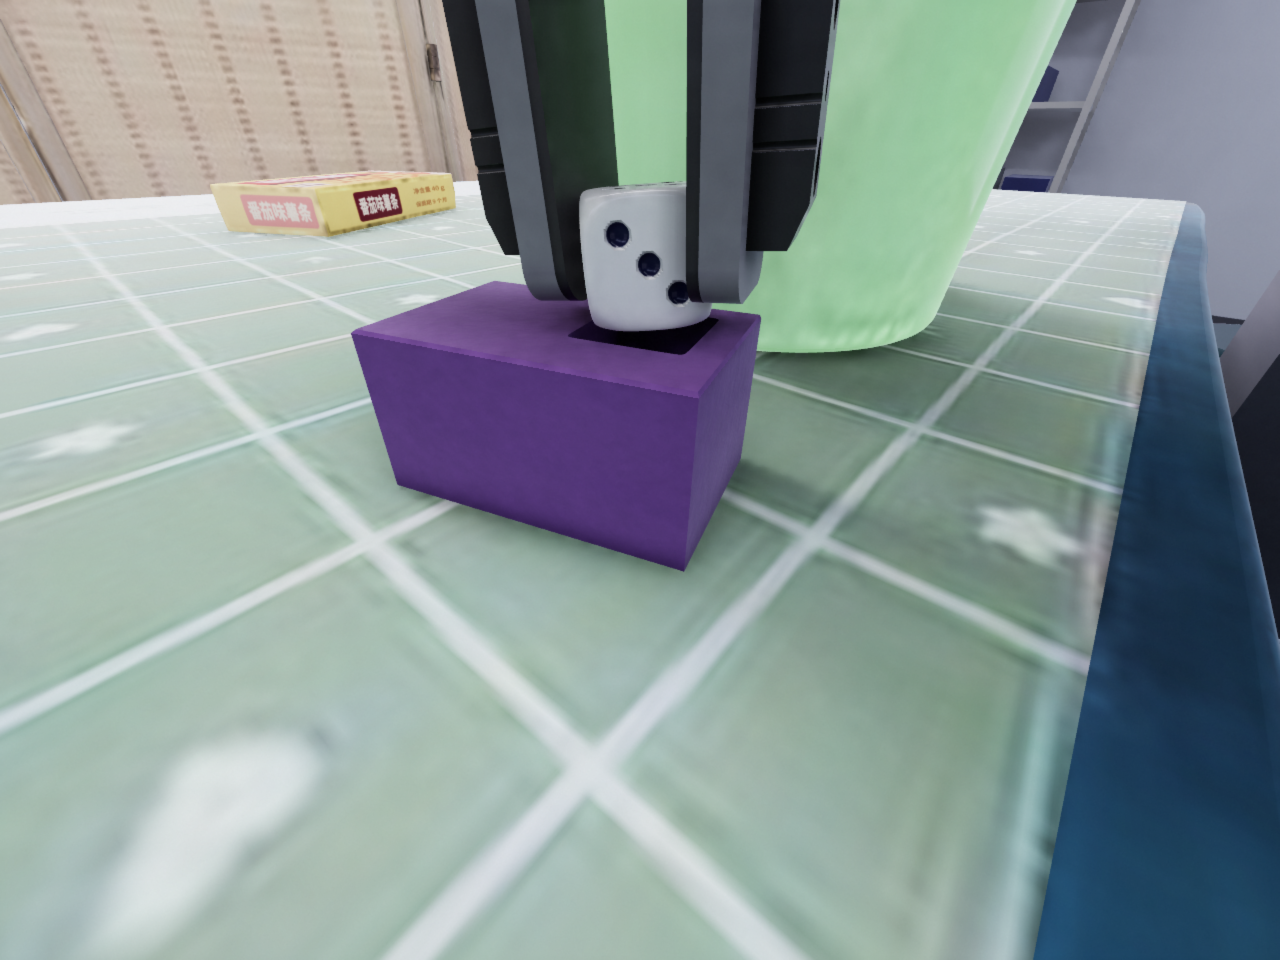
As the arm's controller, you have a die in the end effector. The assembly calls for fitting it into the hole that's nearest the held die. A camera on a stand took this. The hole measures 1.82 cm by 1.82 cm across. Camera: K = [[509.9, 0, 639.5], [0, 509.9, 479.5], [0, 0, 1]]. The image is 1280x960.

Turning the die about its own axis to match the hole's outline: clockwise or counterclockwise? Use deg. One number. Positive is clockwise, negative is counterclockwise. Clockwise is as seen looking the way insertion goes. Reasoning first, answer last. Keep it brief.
Across its leading end, its midline runs from (594, 320) to (707, 312)
Matched to the hole, that would run from (600, 314) to (705, 318)
So it's rolled about 24° counterclockwise
=> 24
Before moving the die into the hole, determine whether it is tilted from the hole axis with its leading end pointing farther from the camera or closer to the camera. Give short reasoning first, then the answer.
Leading end at (651, 316)
10 mm back along its center line: (647, 245)
If it were straight, that would be at (652, 245)
The difference has a component of 0.4 px farther from the camera
At about 1.26 px/mm, that's 0.4 / 1.26 = 0.3 mm
Its back end leans asin(0.3 / 10) = 2° that way, so its leading end points closer to the camera
=> Closer
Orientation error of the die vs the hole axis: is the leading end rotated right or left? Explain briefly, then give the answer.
Leading end at (651, 316)
10 mm back along its center line: (647, 245)
If it were straight, that would be at (652, 245)
The difference has a component of 5.5 px left
At about 6.99 px/mm, that's 5.5 / 6.99 = 0.8 mm
Its back end leans asin(0.8 / 10) = 5° that way, so its leading end points right
=> Right
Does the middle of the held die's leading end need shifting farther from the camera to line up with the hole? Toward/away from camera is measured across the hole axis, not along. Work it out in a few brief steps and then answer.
Leading end at (651, 316), hole at (646, 327)
Gap along the axis ≈ 1.2 mm
Pushed straight in, it lands at (650, 324)
Its miss has a component of 2.9 px farther from the camera
Scale that way ≈ 2.02 px/mm
Offset = 2.9 / 2.02 = 1.4 mm
=> No
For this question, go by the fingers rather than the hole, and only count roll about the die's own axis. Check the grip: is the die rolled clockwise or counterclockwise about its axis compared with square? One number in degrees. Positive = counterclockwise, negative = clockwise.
20
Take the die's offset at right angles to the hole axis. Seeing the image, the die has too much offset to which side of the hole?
The right
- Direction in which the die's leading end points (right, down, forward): [0.06, 0.85, 0.53]
